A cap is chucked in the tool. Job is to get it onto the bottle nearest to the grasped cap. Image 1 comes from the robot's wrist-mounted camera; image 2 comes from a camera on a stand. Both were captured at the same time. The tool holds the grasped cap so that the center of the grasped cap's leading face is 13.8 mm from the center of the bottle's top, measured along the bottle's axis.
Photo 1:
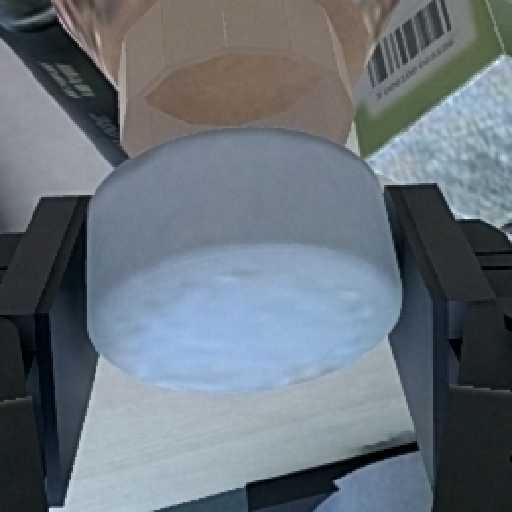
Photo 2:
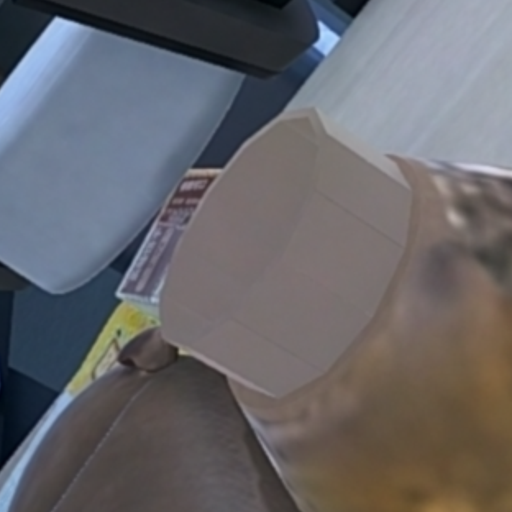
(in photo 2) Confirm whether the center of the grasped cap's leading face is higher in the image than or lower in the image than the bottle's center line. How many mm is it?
1.4 mm higher

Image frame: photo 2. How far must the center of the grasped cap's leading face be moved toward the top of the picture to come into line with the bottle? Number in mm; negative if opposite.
-1.4

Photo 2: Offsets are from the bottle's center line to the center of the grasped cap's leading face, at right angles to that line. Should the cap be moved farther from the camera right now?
Yes

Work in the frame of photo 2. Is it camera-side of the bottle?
Yes.

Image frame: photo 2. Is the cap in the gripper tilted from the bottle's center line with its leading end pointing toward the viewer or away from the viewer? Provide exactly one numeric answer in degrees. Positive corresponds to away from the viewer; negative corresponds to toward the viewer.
-4

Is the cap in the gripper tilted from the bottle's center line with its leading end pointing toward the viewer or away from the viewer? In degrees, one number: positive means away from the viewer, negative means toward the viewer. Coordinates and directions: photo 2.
-4

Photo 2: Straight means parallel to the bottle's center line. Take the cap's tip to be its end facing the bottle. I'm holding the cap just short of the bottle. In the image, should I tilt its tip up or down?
Up

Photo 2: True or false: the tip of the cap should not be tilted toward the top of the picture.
False
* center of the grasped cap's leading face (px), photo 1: (234, 210)
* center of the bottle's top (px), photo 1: (238, 129)
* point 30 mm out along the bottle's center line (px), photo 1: (260, 317)
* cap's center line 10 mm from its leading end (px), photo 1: (241, 279)
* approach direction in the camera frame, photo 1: [-0.07, -0.66, 0.75]
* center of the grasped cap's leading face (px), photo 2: (153, 153)
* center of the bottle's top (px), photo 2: (237, 221)
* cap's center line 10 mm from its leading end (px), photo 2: (83, 103)
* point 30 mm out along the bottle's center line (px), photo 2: (26, 88)
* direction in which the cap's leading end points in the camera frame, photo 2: [0.75, 0.59, 0.29]
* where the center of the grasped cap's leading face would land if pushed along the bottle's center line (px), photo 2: (246, 212)
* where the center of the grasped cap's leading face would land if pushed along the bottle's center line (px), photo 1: (225, 130)

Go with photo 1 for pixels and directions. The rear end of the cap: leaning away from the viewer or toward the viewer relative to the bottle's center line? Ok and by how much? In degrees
6° away

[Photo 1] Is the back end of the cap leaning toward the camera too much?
No
